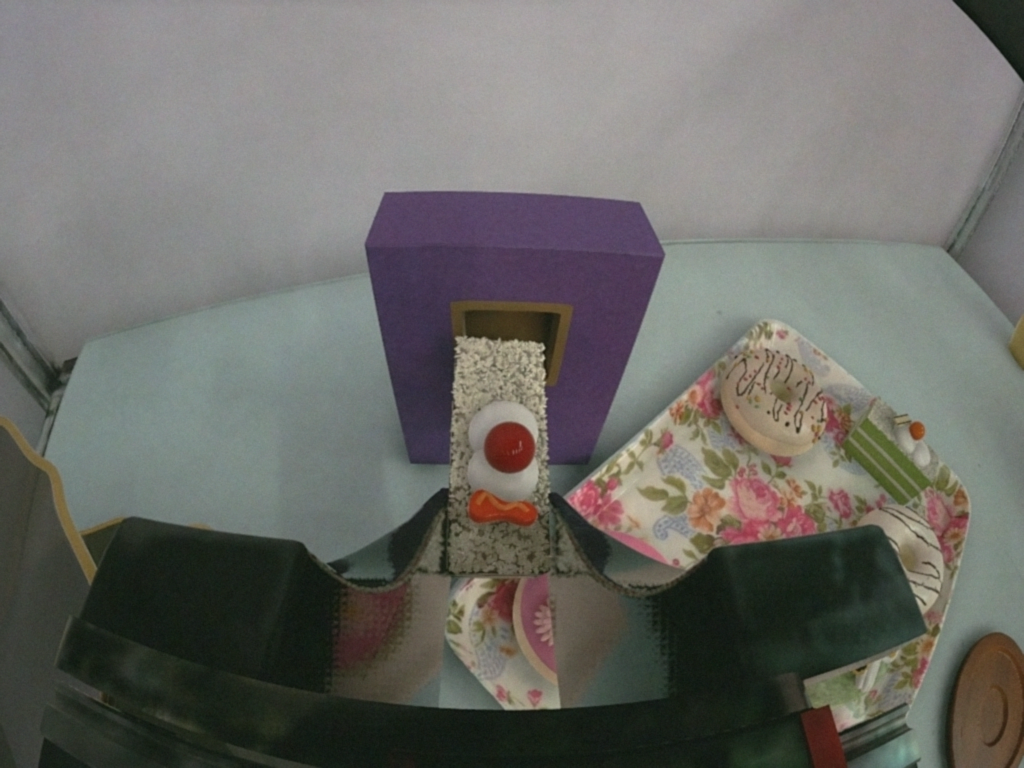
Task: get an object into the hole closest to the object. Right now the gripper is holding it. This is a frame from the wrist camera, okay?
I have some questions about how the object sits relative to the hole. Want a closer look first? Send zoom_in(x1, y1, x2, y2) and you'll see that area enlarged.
zoom_in(310, 270, 700, 660)
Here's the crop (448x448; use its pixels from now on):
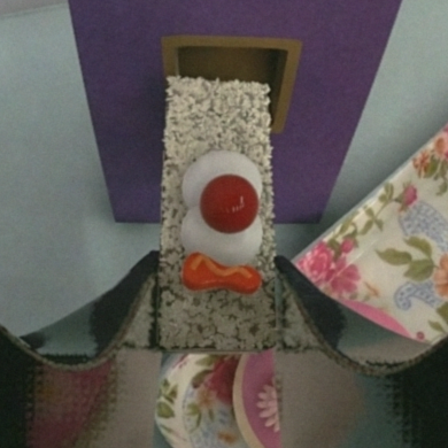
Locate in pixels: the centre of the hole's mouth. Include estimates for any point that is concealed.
[228, 88]
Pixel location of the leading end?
[212, 103]
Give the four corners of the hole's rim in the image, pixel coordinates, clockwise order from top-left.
[174, 45], [288, 48], [274, 125], [176, 124]
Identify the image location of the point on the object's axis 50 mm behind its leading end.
[212, 269]
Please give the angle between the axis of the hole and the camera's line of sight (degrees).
47 degrees
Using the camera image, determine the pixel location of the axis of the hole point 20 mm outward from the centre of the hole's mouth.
[230, 140]
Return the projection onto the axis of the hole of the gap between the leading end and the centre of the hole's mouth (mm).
6.0 mm
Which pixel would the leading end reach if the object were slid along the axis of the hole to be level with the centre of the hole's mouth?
[212, 89]
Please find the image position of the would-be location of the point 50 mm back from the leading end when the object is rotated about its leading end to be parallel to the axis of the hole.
[214, 256]
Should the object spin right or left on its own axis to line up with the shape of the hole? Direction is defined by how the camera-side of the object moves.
left
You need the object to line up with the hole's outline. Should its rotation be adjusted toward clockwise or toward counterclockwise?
It should be adjusted toward counterclockwise.
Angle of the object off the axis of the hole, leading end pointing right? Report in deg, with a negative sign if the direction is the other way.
1
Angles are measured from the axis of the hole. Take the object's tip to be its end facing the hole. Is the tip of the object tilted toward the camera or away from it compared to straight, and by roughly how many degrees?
Toward the camera, 12°
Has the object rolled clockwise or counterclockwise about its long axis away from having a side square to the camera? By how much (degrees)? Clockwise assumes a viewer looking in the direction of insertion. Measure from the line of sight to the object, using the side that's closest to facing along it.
clockwise, 6 degrees
